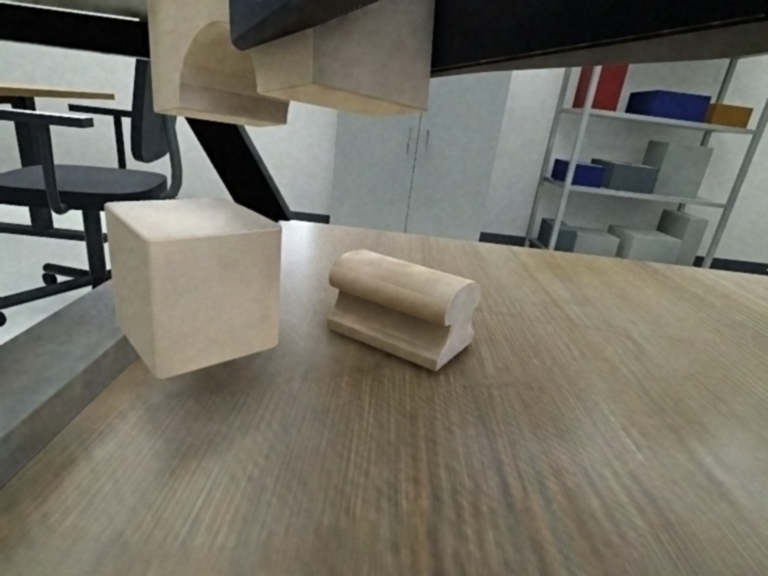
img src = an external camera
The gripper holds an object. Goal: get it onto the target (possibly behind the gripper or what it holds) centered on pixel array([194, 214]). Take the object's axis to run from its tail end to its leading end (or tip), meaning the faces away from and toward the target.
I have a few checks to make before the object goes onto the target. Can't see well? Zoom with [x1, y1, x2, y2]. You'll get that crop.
[30, 0, 490, 460]
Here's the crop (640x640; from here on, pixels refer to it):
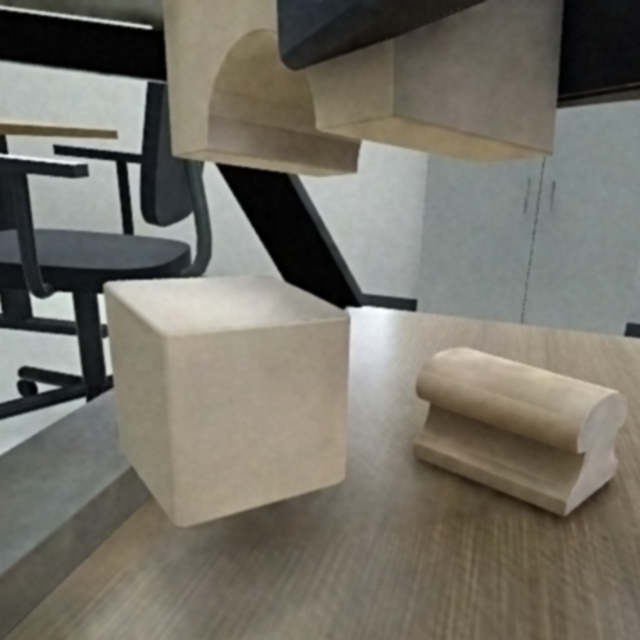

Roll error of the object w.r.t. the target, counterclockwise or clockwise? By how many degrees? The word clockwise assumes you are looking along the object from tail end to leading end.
counterclockwise, 3 degrees

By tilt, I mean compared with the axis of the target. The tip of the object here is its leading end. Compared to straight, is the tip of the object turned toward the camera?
Yes

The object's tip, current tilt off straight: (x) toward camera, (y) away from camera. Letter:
x

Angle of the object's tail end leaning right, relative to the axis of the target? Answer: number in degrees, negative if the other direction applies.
-1

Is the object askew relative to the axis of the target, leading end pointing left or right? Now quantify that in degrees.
right, 1 degree

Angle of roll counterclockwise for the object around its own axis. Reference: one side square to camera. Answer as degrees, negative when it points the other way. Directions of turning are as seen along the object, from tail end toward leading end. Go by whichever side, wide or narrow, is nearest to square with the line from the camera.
+34

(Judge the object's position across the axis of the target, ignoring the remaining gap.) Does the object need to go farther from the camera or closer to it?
Closer to the camera, by 5.3 mm.

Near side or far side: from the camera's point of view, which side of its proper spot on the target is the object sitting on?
Far side

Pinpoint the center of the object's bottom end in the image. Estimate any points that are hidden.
(343, 156)

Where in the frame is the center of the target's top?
(228, 297)

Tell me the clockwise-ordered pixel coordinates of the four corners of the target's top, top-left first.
(96, 280), (272, 274), (361, 315), (162, 333)

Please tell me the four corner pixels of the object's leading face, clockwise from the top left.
(171, 156), (391, 117), (554, 156), (318, 177)

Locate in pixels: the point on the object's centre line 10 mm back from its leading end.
(343, 88)

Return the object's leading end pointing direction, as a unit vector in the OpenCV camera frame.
[-0.05, 0.97, 0.22]

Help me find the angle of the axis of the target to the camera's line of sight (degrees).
76 degrees

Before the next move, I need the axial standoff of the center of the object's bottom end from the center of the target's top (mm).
22.3 mm

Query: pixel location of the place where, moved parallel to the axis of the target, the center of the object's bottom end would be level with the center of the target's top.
(339, 295)

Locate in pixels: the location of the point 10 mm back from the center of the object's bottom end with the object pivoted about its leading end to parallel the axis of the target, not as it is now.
(345, 86)
